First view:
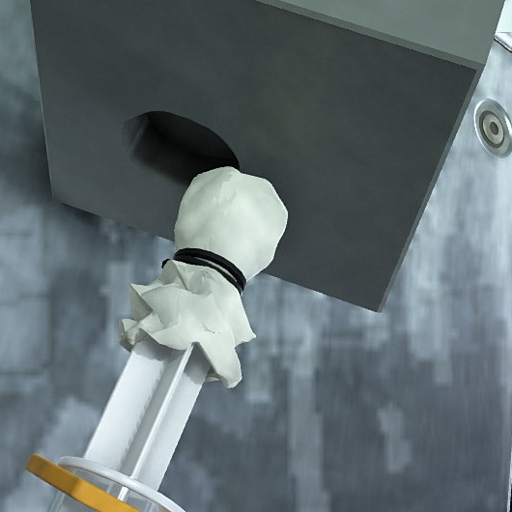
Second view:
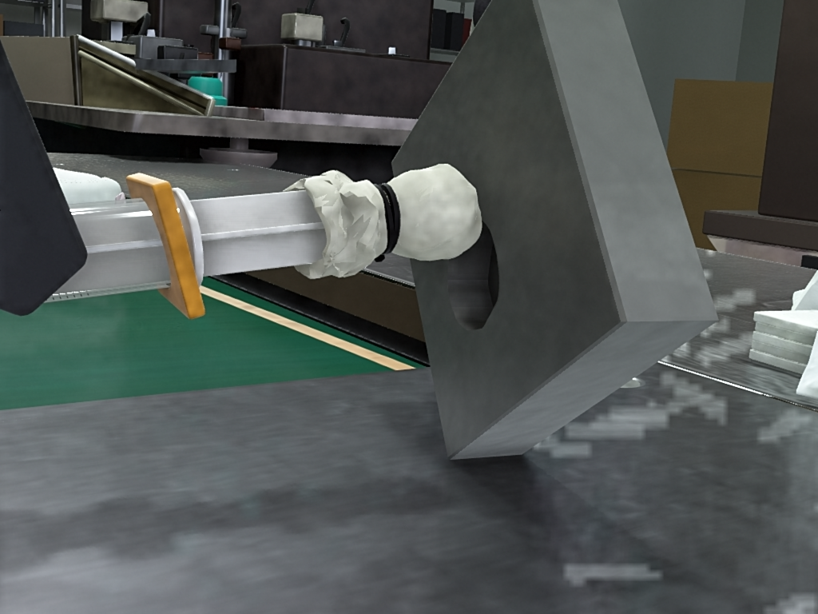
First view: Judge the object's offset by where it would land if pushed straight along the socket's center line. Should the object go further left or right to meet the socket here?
left
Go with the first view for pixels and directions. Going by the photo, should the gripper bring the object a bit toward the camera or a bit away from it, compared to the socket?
A bit away from the camera, 9.5 mm.
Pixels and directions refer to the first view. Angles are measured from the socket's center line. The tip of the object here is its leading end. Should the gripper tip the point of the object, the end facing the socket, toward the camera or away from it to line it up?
Away from it
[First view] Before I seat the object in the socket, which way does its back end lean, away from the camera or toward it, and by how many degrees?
Away from the camera, by 7 degrees.
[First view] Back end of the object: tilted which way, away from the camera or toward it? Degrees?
Away from the camera, 7°
